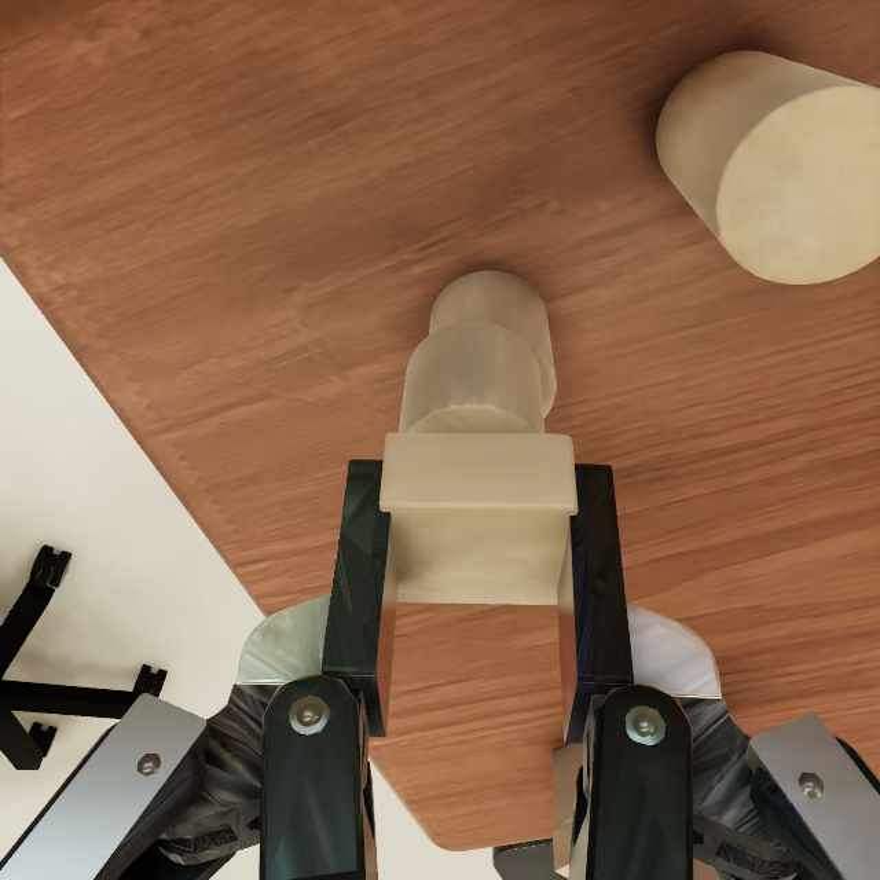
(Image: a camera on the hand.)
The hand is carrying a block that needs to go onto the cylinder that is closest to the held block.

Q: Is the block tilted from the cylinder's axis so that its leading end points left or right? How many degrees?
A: right, 0.4°
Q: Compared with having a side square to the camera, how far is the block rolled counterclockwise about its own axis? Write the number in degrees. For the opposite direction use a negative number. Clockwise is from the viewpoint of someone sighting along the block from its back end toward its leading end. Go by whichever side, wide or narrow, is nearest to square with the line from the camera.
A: 0.1
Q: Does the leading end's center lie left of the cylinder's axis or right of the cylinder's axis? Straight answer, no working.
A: right
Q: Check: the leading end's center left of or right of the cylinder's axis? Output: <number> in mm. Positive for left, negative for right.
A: -2
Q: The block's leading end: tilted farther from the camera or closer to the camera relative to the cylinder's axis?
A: closer
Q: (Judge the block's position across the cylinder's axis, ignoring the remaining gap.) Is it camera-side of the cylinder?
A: Yes.
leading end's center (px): (479, 486)
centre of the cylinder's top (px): (470, 465)
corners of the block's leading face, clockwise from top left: (385, 430), (575, 431), (561, 536), (397, 534)
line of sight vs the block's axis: 52.7°
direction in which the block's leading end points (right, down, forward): [0.03, -0.76, 0.65]
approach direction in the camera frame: [0.03, -0.62, 0.79]
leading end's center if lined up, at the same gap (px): (469, 521)
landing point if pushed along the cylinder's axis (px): (479, 431)
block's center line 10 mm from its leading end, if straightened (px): (479, 527)
